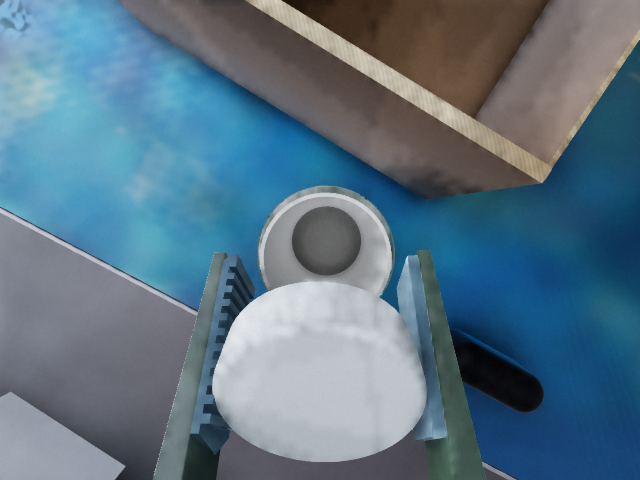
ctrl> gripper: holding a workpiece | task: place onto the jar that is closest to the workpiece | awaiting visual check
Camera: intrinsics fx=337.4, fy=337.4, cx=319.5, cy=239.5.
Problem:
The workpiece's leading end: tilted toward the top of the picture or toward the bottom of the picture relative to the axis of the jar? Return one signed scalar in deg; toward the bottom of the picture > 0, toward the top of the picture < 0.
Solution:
-26
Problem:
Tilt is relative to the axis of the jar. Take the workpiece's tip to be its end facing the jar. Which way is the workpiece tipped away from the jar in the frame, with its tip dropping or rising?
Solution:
rising
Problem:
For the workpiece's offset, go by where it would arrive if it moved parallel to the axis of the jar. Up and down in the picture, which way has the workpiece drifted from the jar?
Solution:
Down
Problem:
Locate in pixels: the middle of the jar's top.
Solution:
(325, 259)
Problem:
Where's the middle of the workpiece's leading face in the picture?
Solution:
(320, 353)
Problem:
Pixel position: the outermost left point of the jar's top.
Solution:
(259, 258)
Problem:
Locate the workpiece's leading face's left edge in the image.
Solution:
(229, 351)
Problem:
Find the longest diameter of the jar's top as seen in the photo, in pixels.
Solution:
133
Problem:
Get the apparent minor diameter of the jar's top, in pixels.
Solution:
130
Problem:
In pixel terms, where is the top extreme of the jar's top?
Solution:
(325, 191)
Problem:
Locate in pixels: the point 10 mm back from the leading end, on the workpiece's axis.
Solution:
(319, 384)
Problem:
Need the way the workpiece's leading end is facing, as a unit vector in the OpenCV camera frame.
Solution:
[0.04, -0.49, 0.87]
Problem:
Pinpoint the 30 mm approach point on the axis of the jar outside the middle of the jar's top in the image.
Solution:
(324, 273)
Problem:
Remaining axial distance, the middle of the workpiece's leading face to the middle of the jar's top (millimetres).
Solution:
Hard to tell from nearly end-on: about 13 to 25 mm. A look from the side would help.
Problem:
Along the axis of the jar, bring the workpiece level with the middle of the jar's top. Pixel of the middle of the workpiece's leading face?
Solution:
(321, 331)
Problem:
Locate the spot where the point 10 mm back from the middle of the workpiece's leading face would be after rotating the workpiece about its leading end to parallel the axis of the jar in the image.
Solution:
(319, 369)
